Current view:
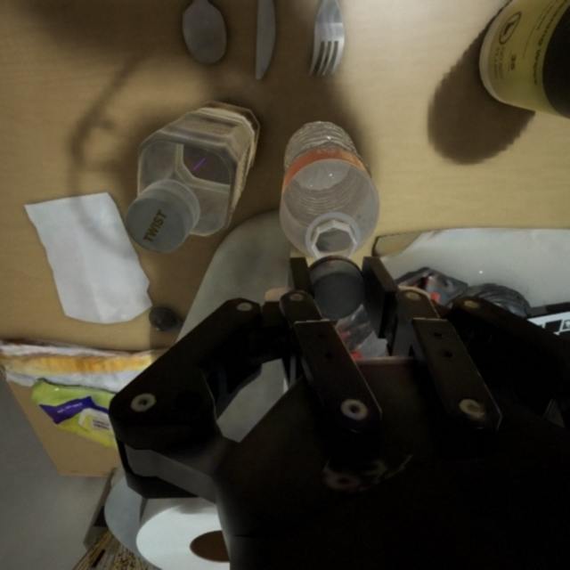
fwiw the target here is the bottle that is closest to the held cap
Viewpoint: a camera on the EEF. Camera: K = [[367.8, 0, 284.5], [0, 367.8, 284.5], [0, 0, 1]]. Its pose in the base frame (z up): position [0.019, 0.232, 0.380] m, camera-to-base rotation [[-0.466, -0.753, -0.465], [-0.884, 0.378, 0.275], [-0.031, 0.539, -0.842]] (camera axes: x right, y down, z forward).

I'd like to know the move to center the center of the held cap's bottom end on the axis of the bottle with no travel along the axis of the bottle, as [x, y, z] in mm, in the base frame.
[1.0, -4.4, 0.0]
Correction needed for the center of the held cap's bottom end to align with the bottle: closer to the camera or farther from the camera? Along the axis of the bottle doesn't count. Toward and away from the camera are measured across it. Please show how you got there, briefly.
Leading end at (332, 284), bottle at (334, 245)
Gap along the axis ≈ 34.9 mm
Pushed straight on, it lands at (327, 250)
Its miss has a component of 3.5 px farther from the camera
Scale that way ≈ 1.62 px/mm
Offset = 3.5 / 1.62 = 2.2 mm
Answer: closer
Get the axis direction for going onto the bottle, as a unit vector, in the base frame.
[0.00, 0.00, -1.00]
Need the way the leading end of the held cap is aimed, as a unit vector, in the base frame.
[-0.04, 0.11, -0.99]
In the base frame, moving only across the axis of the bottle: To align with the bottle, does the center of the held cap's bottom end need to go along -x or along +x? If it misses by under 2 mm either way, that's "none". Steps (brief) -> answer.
Move right ≈ 4.0 mm, along [-0.27, -0.96, 0.00]
Move farther from the camera ≈ -2.2 mm, along [-0.96, 0.27, 0.00]
x: 4.0 × -0.27 + -2.2 × -0.96 = 1.0 mm
Answer: none
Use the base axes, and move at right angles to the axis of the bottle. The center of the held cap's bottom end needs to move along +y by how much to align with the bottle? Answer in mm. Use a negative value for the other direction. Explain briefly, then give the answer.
Move right ≈ 4.0 mm, along [-0.27, -0.96, 0.00]
Move farther from the camera ≈ -2.2 mm, along [-0.96, 0.27, 0.00]
y: 4.0 × -0.96 + -2.2 × 0.27 = -4.4 mm
Answer: -4.4
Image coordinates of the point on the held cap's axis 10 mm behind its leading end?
(336, 294)
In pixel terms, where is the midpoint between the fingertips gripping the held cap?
(331, 276)
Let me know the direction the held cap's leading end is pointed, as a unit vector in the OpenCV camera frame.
[-0.05, -0.46, 0.88]
